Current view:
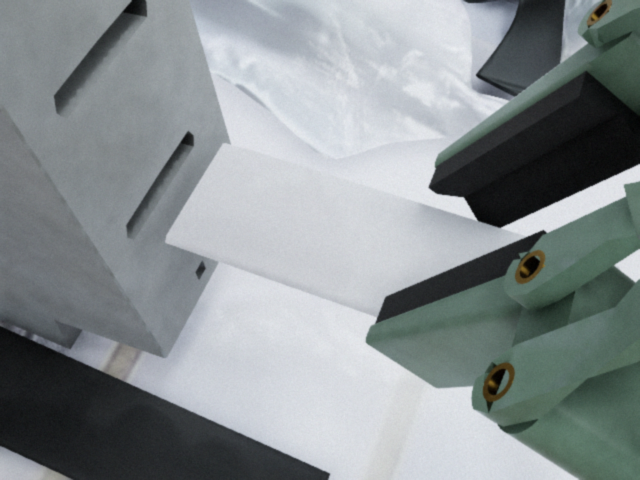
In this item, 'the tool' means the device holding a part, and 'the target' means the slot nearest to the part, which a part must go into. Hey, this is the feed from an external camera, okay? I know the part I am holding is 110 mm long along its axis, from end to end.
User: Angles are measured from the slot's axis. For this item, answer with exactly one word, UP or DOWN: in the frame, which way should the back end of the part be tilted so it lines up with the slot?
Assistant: UP

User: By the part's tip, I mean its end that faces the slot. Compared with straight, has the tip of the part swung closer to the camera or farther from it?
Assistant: closer

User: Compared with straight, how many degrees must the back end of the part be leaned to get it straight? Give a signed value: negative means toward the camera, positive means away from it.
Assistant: -4°

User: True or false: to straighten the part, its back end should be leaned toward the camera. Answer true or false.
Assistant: true
